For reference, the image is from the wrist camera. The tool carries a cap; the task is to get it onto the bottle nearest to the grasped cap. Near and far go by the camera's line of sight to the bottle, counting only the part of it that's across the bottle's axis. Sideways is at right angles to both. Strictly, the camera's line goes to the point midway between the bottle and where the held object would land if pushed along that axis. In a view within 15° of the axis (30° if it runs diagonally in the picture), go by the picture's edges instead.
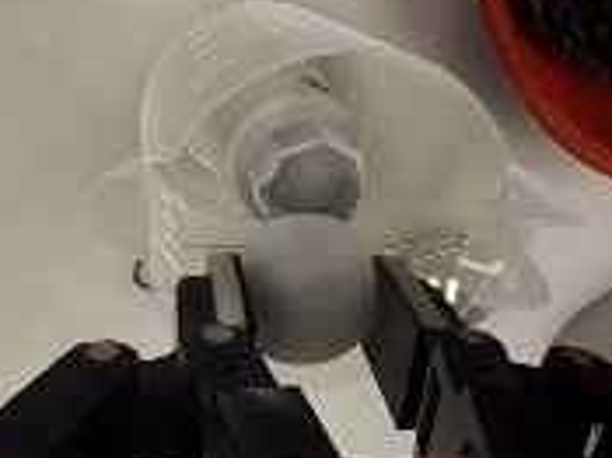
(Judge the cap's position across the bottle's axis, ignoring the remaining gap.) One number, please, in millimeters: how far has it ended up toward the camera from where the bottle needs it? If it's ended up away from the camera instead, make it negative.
-7.4 mm

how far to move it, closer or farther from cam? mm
closer, 7.4 mm

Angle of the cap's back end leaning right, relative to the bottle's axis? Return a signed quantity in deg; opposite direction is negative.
-11

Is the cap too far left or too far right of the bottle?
left

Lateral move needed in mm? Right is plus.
12.2 mm

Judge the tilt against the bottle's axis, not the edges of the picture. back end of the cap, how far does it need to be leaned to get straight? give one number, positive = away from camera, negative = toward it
-4°

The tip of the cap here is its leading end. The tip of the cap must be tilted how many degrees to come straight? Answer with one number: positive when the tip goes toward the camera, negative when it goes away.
-4°
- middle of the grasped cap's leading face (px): (300, 273)
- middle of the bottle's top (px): (315, 191)
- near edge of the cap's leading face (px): (266, 222)
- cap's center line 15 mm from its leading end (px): (309, 321)
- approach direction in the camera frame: [-0.09, -0.52, 0.85]
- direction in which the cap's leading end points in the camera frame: [0.03, -0.65, 0.76]
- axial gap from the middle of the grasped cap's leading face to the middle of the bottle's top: 14.3 mm
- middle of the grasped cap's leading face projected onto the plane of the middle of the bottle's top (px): (283, 242)
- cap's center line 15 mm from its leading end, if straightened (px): (320, 311)
